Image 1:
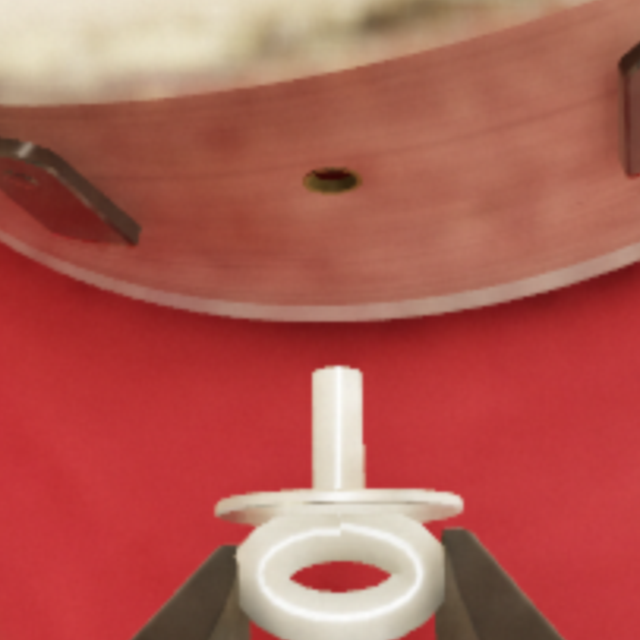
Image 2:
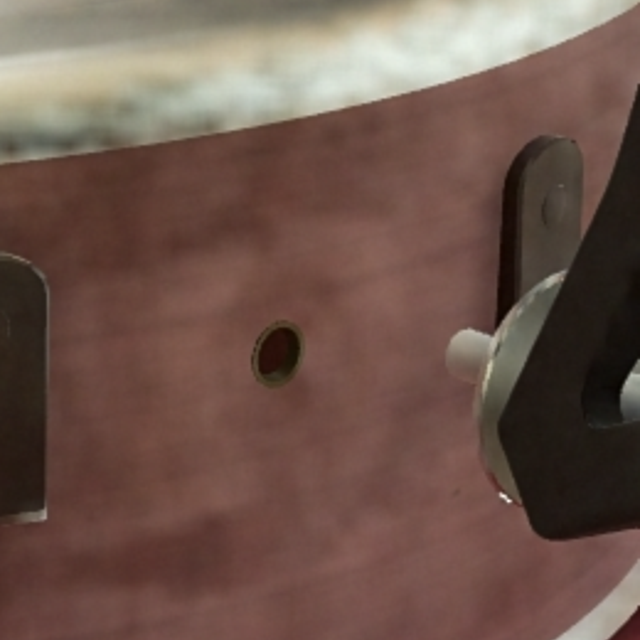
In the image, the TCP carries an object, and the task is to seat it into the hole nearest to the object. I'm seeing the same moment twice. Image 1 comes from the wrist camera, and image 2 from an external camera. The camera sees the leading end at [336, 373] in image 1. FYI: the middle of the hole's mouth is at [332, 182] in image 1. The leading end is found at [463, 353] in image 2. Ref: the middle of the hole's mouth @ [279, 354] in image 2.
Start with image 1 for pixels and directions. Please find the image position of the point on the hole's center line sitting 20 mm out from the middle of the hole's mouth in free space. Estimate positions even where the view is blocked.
[336, 328]

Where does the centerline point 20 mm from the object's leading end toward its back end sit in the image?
[339, 546]

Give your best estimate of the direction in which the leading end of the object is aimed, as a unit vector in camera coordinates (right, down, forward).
[-0.02, -0.88, 0.48]

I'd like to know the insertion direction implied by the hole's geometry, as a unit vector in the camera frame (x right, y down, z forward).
[-0.02, -0.88, 0.48]

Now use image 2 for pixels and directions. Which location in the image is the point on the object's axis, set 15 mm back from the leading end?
[560, 387]

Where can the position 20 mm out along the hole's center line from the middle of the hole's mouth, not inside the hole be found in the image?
[400, 400]

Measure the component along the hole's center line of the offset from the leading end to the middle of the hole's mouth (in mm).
27.6

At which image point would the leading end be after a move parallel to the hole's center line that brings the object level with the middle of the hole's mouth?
[293, 291]

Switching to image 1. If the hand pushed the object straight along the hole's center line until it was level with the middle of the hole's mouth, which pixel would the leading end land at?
[330, 157]

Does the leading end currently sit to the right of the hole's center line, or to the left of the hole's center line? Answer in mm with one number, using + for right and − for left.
-0.2

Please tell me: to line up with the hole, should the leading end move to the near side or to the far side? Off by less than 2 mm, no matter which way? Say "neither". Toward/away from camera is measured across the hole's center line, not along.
far side

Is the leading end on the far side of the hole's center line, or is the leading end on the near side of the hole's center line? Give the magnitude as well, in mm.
7.5 mm to the near side

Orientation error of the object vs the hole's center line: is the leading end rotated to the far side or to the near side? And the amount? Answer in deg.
1° to the far side
